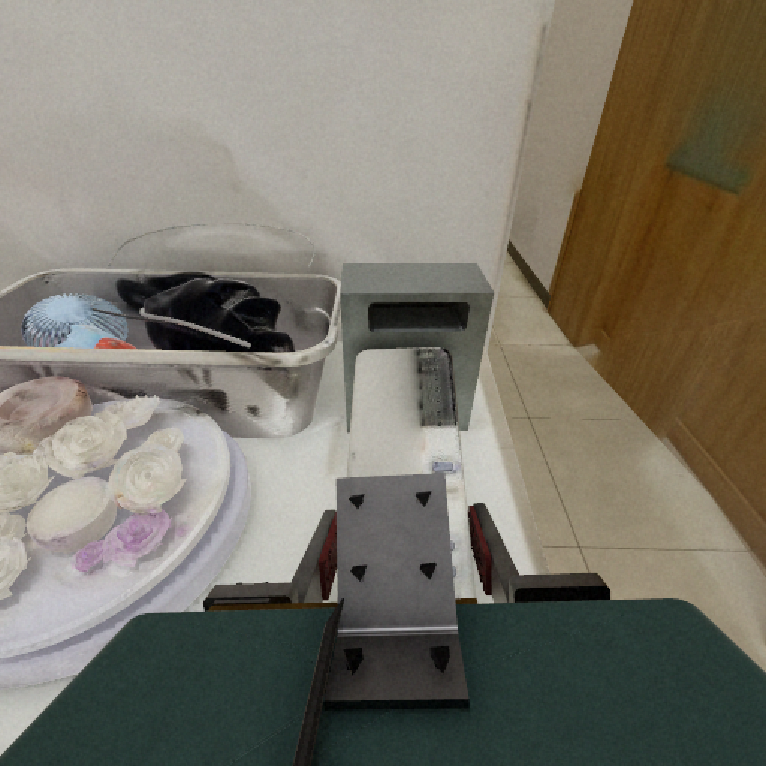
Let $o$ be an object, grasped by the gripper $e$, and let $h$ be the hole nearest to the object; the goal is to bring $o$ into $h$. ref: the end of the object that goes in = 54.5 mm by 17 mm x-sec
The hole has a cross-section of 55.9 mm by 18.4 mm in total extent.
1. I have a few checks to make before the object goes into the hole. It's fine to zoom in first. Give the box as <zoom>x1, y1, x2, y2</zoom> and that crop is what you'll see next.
<zoom>270, 260, 520, 510</zoom>
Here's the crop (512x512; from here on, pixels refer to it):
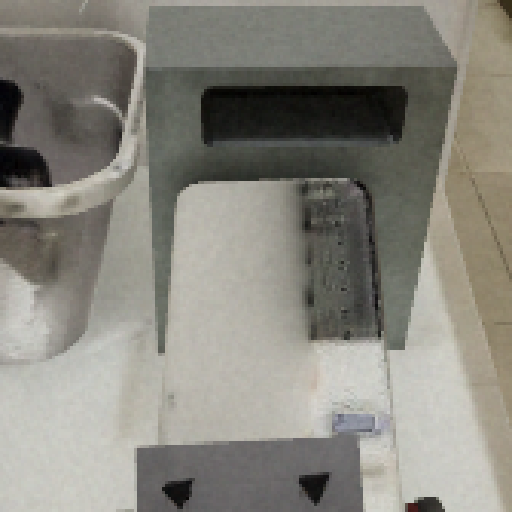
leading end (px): (273, 193)
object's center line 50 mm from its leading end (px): (276, 355)
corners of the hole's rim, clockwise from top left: (201, 86), (410, 85), (400, 145), (201, 147)
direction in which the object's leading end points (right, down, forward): [0.01, -0.85, 0.53]
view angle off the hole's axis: 29°
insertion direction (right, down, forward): [-0.04, -0.60, 0.80]
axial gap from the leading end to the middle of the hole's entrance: 5.2 mm
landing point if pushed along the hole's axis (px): (272, 183)
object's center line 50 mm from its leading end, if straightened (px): (291, 310)
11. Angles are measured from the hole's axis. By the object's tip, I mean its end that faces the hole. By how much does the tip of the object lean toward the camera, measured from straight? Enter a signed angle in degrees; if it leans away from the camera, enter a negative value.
20°
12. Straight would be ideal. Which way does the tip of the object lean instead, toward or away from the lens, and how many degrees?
Toward the lens, 20°
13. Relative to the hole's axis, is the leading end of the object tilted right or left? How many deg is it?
right, 7°
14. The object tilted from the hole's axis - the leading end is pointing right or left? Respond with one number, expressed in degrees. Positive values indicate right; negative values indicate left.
7
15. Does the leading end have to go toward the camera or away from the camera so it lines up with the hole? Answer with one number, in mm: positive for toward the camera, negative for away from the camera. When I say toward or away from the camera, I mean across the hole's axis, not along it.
19.0
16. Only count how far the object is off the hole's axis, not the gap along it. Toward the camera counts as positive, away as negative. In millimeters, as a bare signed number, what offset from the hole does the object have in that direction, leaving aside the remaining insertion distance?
-19.0
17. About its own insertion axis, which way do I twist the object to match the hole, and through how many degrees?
Clockwise, through 6 degrees.
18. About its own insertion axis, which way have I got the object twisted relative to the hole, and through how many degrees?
Counterclockwise, through 6 degrees.
